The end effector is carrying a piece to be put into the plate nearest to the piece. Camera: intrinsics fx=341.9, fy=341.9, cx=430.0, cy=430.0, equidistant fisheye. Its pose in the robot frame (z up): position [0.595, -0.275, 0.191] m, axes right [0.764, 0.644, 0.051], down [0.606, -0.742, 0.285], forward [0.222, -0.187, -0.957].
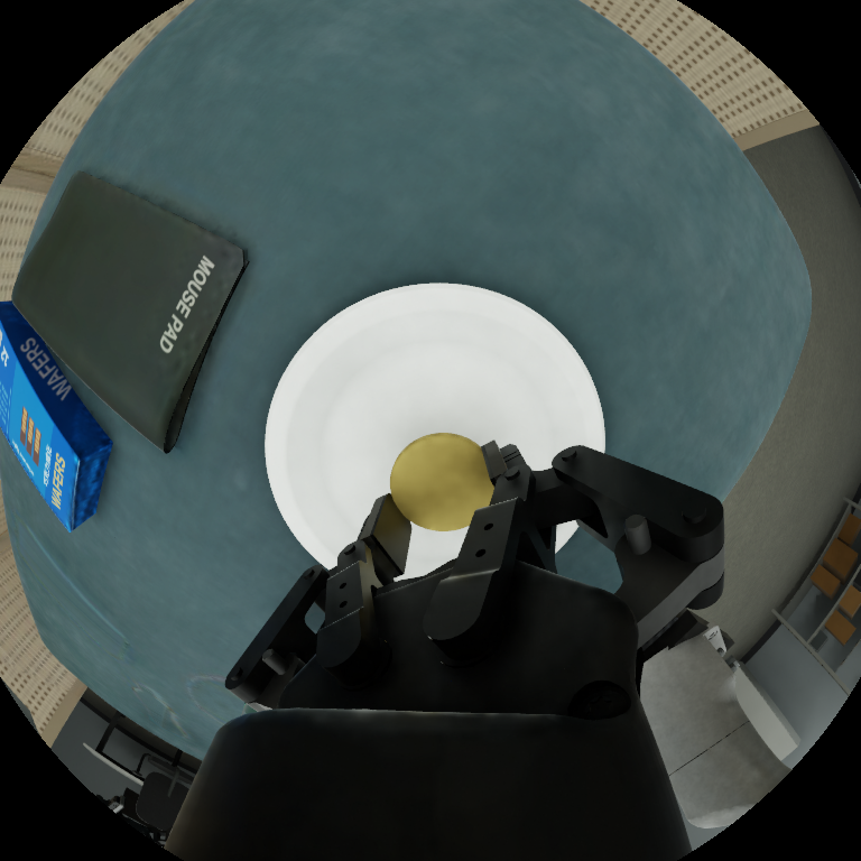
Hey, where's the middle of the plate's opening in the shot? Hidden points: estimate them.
(441,473)
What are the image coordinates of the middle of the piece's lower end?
(443,481)
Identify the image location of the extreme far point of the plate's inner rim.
(465,588)
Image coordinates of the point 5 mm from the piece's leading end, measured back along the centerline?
(443,486)
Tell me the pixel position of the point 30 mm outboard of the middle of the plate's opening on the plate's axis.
(446,499)
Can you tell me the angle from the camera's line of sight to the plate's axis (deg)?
24 degrees
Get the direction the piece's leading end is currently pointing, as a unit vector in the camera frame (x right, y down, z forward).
[0.05, -0.30, 0.95]
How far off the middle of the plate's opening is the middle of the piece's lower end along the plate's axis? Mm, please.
28.3 mm
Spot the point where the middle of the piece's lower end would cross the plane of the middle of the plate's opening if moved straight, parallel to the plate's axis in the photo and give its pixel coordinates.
(438,459)
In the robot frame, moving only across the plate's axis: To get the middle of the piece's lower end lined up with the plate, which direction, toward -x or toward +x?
+x
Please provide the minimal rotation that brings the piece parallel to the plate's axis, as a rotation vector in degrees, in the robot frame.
[-4, 4, 0]
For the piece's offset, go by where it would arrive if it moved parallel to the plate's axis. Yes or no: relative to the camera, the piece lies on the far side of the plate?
No
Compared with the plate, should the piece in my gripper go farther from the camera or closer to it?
It should go farther from the camera.
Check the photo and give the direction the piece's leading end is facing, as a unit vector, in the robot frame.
[0.07, 0.07, -1.00]
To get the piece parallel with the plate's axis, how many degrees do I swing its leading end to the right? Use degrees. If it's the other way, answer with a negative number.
-6
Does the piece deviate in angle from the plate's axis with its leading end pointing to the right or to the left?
Right
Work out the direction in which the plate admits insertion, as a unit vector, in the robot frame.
[0.00, 0.00, -1.00]
